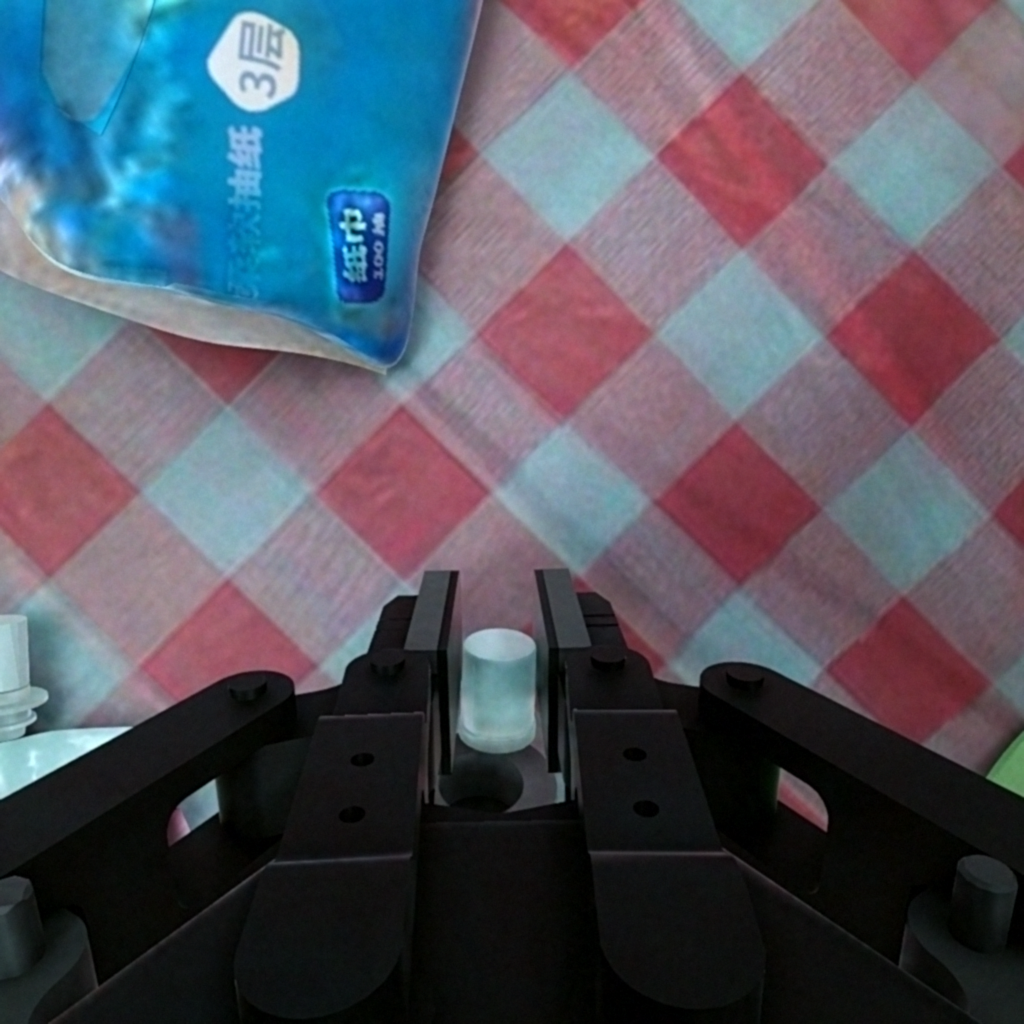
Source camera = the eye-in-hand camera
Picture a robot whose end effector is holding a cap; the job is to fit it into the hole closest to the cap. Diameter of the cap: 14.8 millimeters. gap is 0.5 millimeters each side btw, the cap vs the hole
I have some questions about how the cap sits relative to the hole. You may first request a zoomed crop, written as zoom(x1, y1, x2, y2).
zoom(350, 590, 640, 880)
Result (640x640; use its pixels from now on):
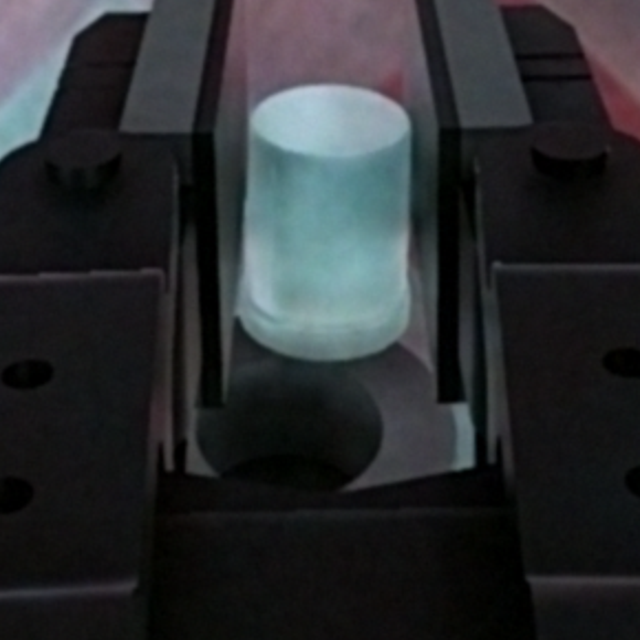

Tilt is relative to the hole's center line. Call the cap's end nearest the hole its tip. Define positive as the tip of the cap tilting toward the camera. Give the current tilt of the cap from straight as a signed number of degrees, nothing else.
9.1

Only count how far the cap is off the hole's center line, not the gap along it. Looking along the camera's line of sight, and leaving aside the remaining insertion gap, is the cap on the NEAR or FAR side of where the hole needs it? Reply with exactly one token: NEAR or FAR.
FAR

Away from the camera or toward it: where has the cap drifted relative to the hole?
Away from it
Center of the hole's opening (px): x=289, y=425
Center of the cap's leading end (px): x=324, y=313
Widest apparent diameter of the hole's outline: 189 px
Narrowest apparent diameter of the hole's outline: 140 px
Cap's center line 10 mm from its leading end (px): x=327, y=211
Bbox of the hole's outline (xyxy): [194, 358, 383, 499]
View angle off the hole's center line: 45.2°
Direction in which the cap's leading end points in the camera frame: [-0.03, 0.95, 0.30]
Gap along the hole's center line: 4.0 mm
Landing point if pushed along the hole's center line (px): x=322, y=347
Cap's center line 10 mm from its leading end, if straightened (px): x=328, y=222
